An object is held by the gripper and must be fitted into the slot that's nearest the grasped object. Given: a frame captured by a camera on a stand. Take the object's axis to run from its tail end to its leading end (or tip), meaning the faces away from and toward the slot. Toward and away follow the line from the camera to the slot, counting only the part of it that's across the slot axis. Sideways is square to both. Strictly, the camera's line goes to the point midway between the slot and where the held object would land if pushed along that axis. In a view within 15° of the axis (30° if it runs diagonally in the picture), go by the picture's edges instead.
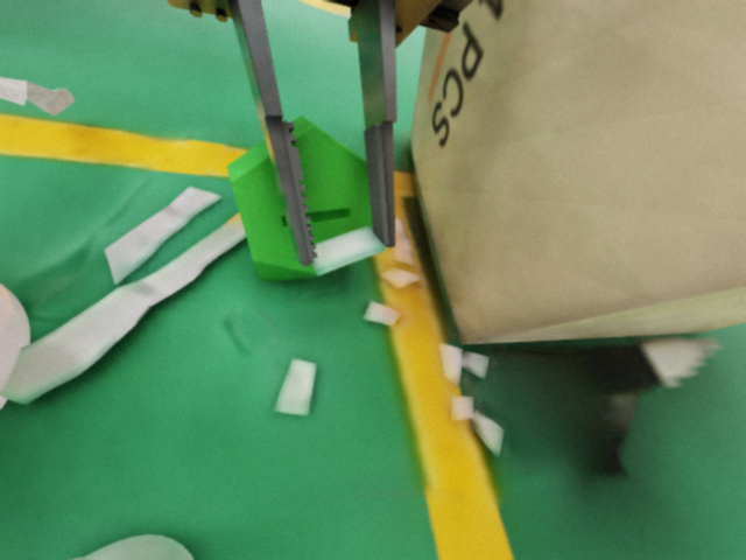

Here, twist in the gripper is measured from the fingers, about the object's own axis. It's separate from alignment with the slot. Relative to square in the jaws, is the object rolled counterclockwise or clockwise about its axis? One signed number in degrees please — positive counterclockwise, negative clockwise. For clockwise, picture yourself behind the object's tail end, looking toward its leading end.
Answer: 9

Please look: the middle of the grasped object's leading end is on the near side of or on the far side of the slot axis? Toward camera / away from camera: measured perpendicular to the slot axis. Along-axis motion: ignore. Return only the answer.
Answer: far side

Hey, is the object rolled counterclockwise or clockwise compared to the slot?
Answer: counterclockwise

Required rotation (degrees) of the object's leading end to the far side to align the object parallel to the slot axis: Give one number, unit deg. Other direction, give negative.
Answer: 1
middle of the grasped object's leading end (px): [338, 237]
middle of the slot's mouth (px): [318, 216]
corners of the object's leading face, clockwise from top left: [303, 246], [368, 225], [369, 229], [305, 251]
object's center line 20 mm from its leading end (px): [353, 259]
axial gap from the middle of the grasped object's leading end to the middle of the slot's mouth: 22 mm
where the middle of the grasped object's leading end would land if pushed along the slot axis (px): [324, 218]
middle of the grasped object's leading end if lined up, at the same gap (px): [331, 235]
